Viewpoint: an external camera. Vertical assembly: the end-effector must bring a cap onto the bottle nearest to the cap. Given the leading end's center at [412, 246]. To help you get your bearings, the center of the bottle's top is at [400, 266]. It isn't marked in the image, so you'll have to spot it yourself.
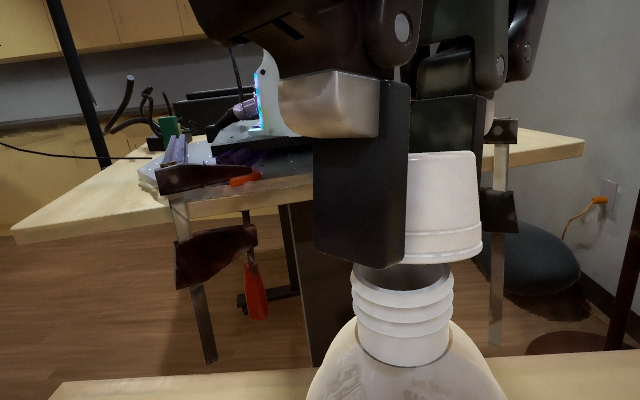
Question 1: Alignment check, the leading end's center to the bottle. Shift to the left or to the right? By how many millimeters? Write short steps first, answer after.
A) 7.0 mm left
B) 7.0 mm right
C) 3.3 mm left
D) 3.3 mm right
Leading end at [412, 246], bottle at [400, 266]
Gap along the axis ≈ 6.1 mm
Pushed straight on, it lands at [413, 266]
Its miss has a component of 13.0 px to the right
Scale that way ≈ 3.91 px/mm
Offset = 13.0 / 3.91 = 3.3 mm
Final answer: C
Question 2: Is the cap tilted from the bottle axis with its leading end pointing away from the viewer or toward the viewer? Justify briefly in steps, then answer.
If it were straight, the cap would be seen about 62° from end-on
It's seen about 76° from end-on
Its rear end leans 76 - 62 = 14° away from the viewer, so its leading end points toward the viewer
Final answer: Toward
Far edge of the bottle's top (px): [400, 243]
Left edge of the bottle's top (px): [352, 265]
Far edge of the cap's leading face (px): [411, 232]
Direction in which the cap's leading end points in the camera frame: [0.05, 0.99, 0.11]
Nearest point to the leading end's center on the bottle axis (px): [399, 245]
